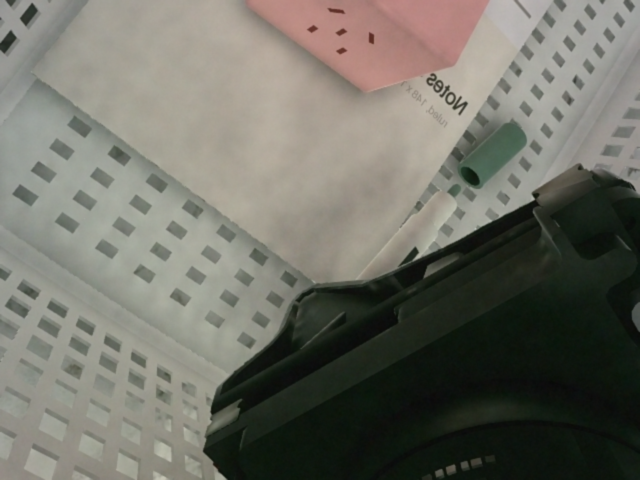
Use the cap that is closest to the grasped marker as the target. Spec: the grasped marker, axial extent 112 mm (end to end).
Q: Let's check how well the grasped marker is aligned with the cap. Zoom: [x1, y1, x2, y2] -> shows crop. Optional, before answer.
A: [390, 130, 540, 280]
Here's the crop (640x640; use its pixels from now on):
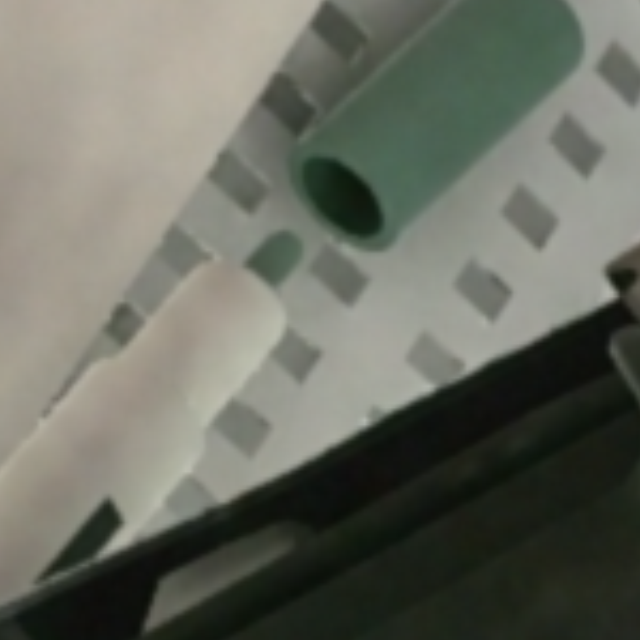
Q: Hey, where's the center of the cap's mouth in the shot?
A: (342, 197)
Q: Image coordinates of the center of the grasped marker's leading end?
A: (291, 239)
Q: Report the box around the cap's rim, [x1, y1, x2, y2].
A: [301, 155, 383, 237]
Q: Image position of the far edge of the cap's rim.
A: (322, 215)
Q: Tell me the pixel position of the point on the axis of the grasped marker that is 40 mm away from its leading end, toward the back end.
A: (33, 542)
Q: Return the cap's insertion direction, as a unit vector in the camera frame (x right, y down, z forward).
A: [0.72, -0.64, 0.27]
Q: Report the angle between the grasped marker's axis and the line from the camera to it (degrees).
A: 56°
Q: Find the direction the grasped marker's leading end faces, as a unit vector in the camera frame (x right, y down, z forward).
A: [0.64, -0.68, 0.37]
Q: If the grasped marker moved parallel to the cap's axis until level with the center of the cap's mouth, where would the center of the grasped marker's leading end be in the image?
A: (410, 128)
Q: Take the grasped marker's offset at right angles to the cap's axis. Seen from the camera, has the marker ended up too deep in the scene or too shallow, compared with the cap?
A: Too shallow
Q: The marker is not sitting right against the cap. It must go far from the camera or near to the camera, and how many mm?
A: Far from the camera, by 17.4 mm.
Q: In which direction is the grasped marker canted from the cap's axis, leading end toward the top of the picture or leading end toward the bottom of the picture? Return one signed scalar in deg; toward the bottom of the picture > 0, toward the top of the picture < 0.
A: -5
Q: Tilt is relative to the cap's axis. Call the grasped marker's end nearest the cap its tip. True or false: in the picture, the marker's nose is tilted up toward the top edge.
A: True
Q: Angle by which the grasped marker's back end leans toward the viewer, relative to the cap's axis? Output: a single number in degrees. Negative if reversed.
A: +6
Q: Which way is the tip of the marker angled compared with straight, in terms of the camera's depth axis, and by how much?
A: Away from the camera, 6°
